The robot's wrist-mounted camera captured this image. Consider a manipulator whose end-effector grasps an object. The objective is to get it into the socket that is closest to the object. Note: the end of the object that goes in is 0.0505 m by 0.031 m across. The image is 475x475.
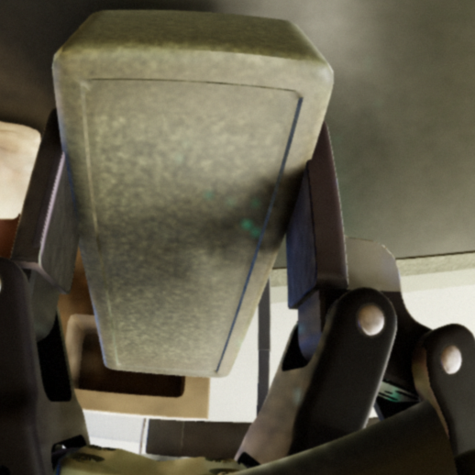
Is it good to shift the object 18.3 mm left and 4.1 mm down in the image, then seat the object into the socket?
Not yet. Swing the object's back end 2.2° left and 15.7° down in the image, pivoting on its leading end. Then make that move, and guide it straight in.
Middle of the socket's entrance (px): (124, 355)
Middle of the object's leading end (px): (167, 343)
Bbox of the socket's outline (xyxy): [58, 313, 188, 397]
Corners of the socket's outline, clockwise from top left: (69, 313), (188, 321), (184, 397), (58, 386)
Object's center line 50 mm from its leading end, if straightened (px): (170, 306)
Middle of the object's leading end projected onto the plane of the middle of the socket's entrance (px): (167, 344)
